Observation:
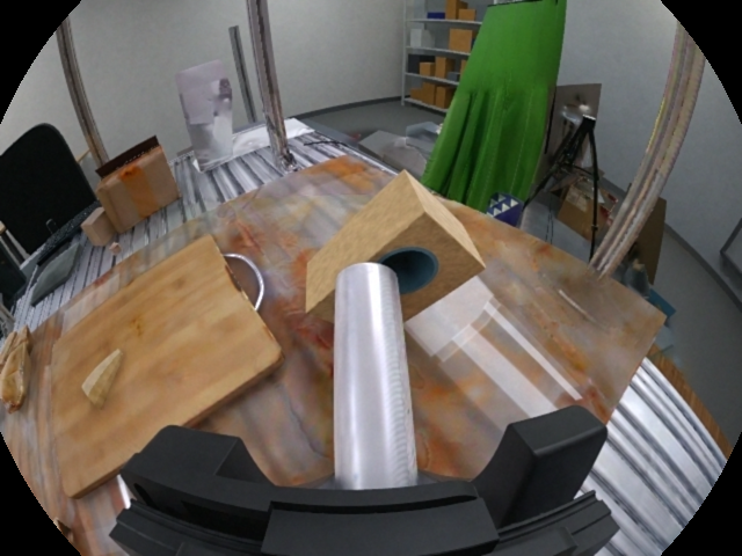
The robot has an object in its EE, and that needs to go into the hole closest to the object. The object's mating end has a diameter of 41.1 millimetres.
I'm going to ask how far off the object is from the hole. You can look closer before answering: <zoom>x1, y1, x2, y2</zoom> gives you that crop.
<zoom>230, 220, 530, 520</zoom>
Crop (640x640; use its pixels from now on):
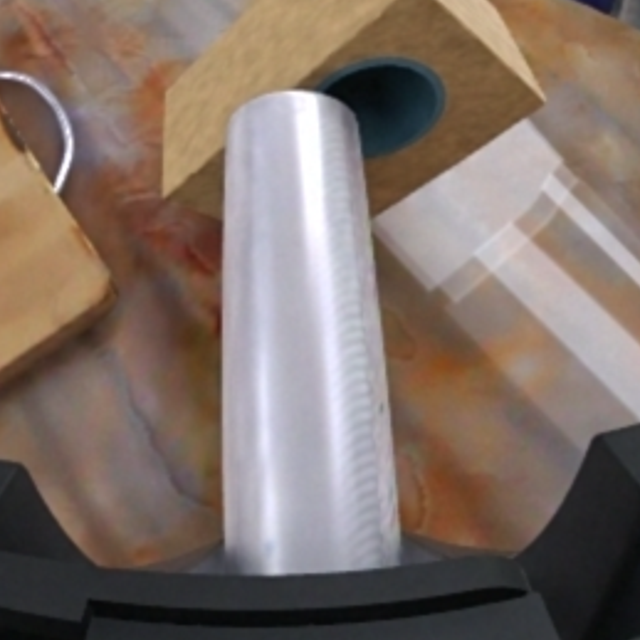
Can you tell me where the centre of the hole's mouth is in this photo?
[374, 112]
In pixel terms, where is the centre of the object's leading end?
[292, 129]
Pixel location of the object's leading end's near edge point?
[278, 89]
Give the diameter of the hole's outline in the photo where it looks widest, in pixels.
129 px
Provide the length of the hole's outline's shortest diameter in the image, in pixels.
84 px
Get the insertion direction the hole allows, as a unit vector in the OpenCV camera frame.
[-0.13, -0.74, 0.66]
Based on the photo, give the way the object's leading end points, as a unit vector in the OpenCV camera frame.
[-0.05, -0.81, 0.58]
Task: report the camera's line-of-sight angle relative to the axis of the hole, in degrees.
50°
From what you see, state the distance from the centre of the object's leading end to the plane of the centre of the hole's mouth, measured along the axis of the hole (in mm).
4 mm
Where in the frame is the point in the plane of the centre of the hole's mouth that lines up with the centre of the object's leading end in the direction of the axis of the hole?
[290, 120]
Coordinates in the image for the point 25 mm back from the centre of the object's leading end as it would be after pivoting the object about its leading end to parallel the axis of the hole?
[302, 195]
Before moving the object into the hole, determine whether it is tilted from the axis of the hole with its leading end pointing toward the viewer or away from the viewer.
Toward
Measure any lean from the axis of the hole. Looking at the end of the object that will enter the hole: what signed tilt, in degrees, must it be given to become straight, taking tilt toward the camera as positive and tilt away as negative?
-5°
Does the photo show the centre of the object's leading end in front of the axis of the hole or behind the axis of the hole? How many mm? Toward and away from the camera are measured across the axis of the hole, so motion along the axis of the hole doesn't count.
In front, 5 mm
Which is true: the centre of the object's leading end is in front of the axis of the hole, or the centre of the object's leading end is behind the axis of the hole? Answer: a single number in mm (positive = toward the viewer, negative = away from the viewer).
5
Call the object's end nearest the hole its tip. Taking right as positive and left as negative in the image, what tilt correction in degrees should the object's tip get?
-6°
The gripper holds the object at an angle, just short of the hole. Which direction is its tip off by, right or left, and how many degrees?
Right, 6 degrees
